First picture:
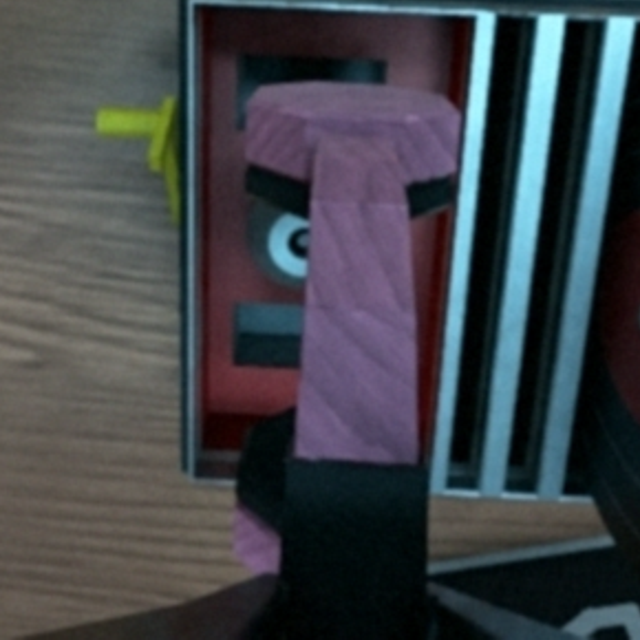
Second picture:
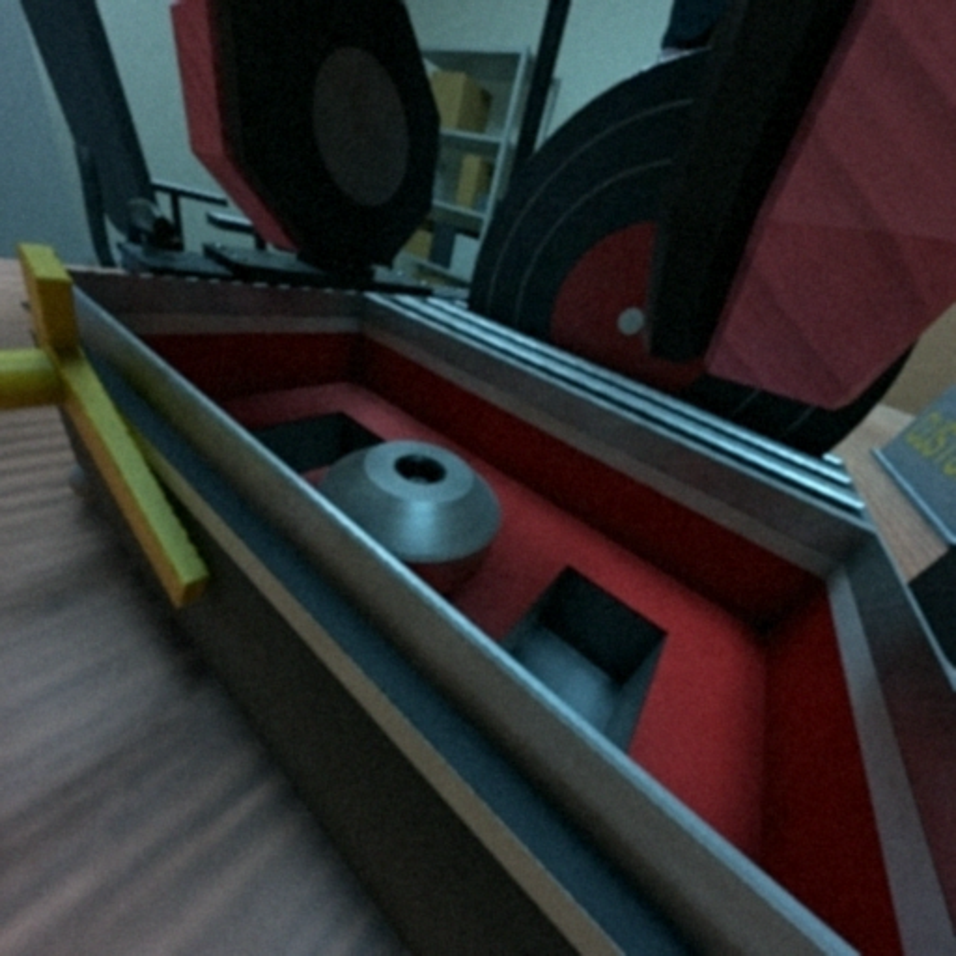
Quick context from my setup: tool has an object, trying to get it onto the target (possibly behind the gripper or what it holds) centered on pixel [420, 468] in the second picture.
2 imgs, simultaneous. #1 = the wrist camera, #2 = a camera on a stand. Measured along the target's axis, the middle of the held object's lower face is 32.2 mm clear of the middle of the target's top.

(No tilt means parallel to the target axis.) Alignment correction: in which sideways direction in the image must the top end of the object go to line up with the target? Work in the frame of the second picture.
Right

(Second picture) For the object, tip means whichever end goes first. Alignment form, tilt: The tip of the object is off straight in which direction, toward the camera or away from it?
The tip is off straight by 2° toward the camera.

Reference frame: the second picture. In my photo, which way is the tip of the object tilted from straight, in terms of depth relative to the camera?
Toward the camera

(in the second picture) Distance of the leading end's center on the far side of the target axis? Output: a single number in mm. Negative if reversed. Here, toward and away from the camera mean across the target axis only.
+9.8

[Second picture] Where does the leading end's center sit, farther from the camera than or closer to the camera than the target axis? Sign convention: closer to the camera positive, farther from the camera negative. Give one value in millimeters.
-9.8
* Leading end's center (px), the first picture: (338, 287)
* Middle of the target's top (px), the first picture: (304, 243)
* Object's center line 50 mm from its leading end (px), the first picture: (340, 396)
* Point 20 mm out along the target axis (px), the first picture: (302, 274)
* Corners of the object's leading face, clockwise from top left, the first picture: (307, 80), (393, 85), (366, 474), (289, 469)
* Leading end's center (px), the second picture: (476, 297)
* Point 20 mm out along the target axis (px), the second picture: (440, 374)
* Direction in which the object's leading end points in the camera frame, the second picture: [-0.19, 0.85, 0.50]
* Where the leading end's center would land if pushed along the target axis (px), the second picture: (440, 449)
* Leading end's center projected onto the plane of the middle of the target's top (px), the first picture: (337, 235)

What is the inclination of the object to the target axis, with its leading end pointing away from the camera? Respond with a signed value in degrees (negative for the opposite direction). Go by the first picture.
+5

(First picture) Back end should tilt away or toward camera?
away
